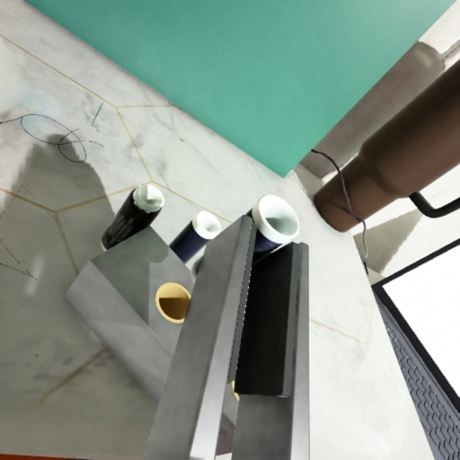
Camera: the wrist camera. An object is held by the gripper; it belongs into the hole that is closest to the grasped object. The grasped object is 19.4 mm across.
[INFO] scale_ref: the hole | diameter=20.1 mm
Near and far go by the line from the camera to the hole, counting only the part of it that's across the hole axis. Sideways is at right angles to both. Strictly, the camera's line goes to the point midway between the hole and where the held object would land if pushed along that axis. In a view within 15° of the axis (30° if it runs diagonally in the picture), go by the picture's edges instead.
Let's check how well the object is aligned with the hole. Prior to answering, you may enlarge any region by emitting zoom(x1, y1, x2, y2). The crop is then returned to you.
zoom(90, 130, 320, 360)
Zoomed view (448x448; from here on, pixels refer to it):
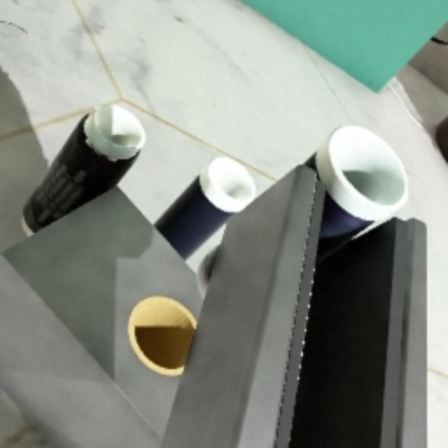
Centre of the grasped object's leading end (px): [230, 283]
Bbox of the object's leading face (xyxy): [195, 249, 262, 319]
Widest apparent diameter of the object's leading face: 76 px
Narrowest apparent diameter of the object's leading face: 61 px
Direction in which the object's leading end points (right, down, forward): [-0.52, 0.50, 0.70]
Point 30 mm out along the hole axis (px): [226, 286]
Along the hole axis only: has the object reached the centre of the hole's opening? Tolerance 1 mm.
No
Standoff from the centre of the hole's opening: 29.9 mm
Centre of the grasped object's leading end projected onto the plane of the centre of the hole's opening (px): [170, 331]
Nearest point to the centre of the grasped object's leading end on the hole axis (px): [226, 286]
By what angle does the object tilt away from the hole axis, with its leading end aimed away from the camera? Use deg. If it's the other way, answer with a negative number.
9
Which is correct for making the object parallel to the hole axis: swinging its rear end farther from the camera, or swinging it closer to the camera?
Farther
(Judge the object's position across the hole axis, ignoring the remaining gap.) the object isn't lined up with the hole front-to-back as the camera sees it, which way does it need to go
forward, toward the camera
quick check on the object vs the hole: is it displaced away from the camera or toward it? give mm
away from the camera, 1.7 mm
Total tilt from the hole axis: 9°
